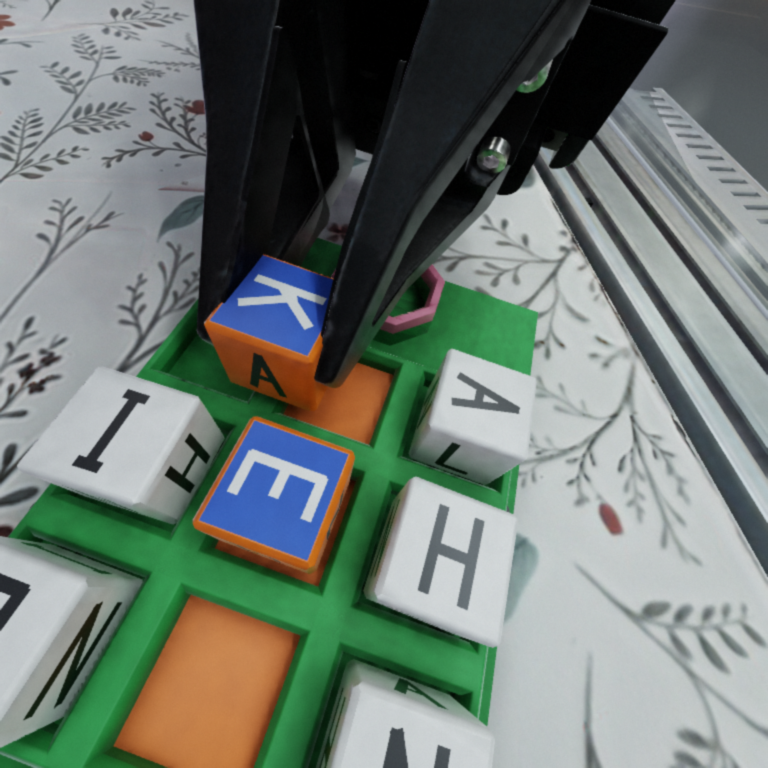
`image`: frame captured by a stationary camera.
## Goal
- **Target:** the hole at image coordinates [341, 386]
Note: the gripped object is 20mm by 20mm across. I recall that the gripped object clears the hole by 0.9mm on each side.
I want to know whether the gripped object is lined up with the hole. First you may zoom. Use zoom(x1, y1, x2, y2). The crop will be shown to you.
zoom(120, 200, 520, 600)
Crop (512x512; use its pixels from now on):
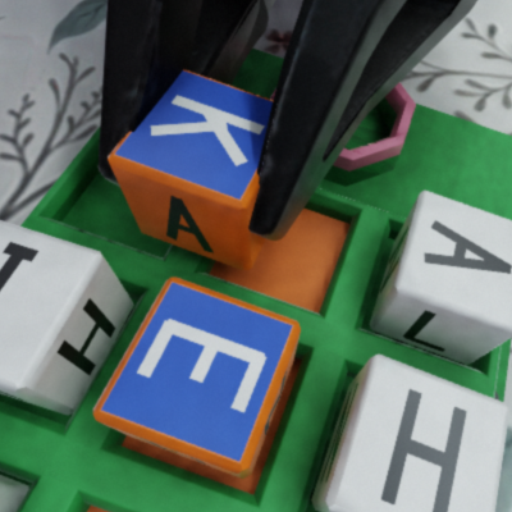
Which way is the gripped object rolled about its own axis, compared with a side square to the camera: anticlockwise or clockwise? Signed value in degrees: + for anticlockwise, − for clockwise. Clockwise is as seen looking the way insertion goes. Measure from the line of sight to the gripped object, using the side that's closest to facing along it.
-33
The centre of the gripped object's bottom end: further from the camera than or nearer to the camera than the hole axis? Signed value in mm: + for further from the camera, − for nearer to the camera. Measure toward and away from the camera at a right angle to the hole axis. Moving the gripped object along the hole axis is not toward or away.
+3.7
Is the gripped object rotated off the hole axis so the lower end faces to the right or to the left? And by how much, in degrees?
right, 1°
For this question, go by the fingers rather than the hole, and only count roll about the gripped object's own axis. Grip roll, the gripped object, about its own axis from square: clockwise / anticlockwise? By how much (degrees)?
clockwise, 1°
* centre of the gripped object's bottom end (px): (220, 207)
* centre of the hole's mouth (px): (283, 238)
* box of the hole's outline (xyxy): [196, 170, 360, 316]
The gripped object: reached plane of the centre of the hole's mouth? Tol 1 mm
no
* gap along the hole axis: 5.3 mm
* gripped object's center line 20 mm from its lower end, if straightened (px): (209, 130)
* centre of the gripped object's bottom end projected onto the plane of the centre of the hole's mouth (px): (222, 222)
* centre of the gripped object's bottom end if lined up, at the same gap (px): (284, 223)
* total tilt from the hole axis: 1°
